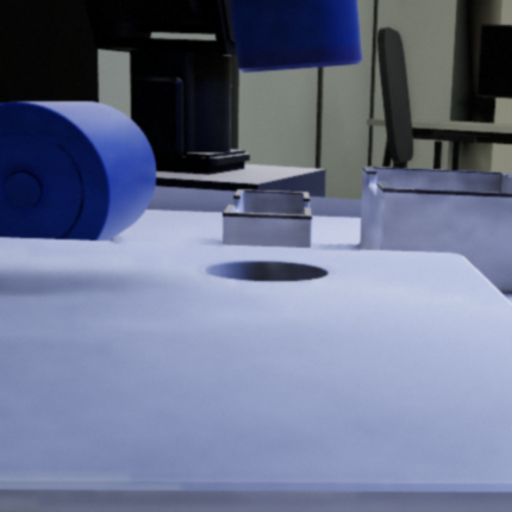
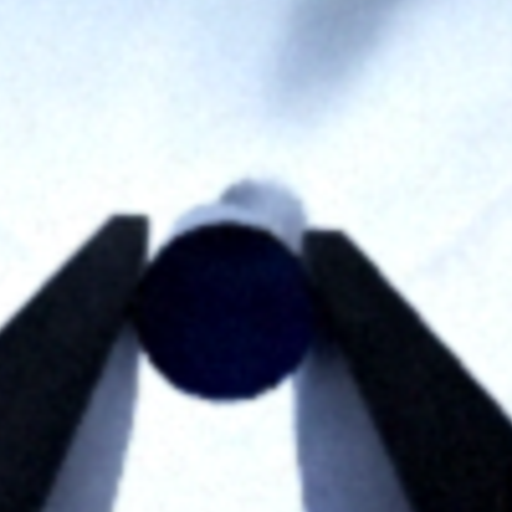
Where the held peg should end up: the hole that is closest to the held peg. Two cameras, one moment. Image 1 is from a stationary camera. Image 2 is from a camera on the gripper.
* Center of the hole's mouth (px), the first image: (266, 270)
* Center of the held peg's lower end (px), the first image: (301, 68)
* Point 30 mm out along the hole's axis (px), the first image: (270, 45)
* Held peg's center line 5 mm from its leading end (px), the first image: (297, 28)
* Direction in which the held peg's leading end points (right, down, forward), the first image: [0.07, 0.96, 0.26]
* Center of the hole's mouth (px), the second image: (258, 225)
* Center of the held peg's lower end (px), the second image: (217, 257)
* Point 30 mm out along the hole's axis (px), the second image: (255, 260)
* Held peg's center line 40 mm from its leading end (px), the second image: (220, 296)
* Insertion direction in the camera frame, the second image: [0.09, -0.16, 0.98]
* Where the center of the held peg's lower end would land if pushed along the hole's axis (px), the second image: (226, 226)
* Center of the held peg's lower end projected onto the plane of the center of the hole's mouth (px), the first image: (296, 275)

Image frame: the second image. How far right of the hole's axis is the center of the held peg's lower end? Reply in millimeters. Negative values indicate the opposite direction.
-5.5

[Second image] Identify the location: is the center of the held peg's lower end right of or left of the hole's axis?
Left

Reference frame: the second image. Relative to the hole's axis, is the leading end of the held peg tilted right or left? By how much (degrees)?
Left, 4°

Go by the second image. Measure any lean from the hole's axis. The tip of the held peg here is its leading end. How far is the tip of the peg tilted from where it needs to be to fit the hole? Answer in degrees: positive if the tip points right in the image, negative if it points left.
-4°

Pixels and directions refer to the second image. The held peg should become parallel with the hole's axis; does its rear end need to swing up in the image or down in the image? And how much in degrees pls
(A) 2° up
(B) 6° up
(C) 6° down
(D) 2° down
C

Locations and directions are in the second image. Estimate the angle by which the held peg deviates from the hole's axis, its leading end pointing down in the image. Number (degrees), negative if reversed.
6

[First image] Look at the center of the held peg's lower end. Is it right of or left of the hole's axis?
Right

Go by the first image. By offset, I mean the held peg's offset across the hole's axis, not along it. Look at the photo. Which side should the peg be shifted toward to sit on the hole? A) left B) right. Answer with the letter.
A

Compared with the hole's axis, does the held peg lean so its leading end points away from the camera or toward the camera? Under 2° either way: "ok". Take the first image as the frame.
ok
